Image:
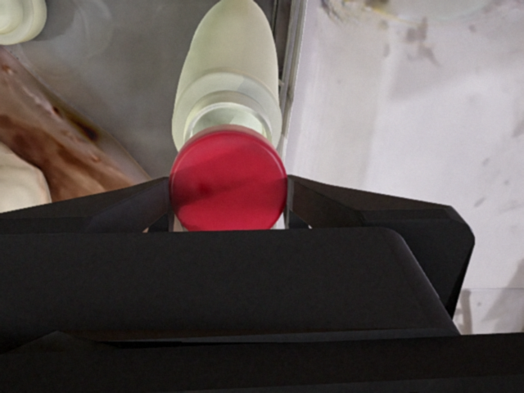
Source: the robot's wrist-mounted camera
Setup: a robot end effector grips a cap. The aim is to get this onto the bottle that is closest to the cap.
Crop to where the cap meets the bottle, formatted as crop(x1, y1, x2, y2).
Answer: crop(130, 40, 380, 290)
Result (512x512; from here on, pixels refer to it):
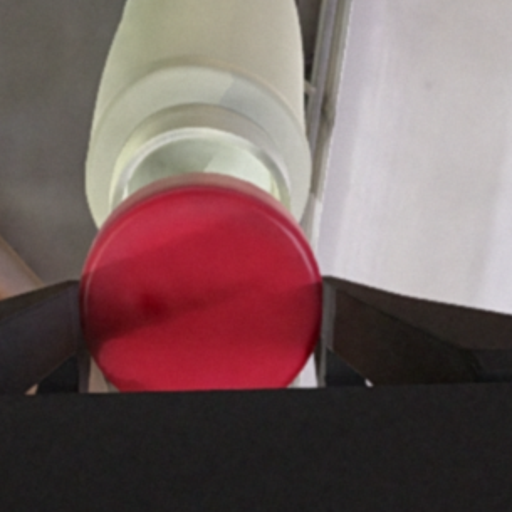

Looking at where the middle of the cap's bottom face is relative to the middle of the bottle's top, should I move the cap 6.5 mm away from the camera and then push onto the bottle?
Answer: No. That move goes the wrong way. Swing the cap's tail end 8 deg away from the camera, pivoting on its leading end. Move the cap 6.5 mm towards the camera. Then push it straight on.
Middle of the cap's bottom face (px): x=202, y=287
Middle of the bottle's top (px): x=201, y=217
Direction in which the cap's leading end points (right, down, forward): [-0.07, -0.30, 0.95]
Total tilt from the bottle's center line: 8 deg
